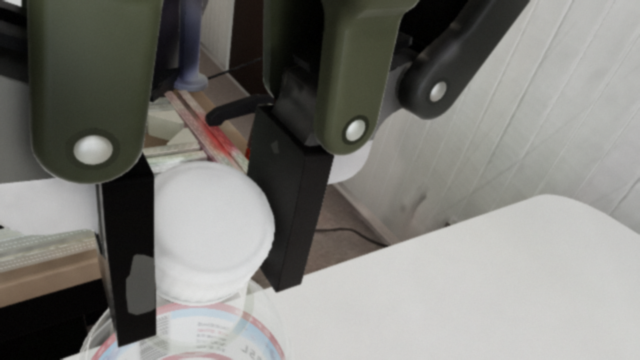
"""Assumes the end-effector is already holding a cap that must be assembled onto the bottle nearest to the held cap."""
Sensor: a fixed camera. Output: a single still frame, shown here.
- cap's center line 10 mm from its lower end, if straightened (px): (200, 209)
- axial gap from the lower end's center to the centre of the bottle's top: 20.7 mm
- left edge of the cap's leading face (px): (130, 238)
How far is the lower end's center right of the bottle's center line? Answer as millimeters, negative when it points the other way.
-0.3
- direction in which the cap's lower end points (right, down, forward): [-0.41, 0.50, 0.76]
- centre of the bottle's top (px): (196, 299)
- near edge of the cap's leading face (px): (190, 306)
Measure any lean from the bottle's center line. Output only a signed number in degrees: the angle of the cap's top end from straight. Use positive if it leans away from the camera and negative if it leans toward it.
-23
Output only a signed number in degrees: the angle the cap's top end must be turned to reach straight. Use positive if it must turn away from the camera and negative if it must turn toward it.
23
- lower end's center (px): (198, 243)
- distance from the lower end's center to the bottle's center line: 0.6 mm
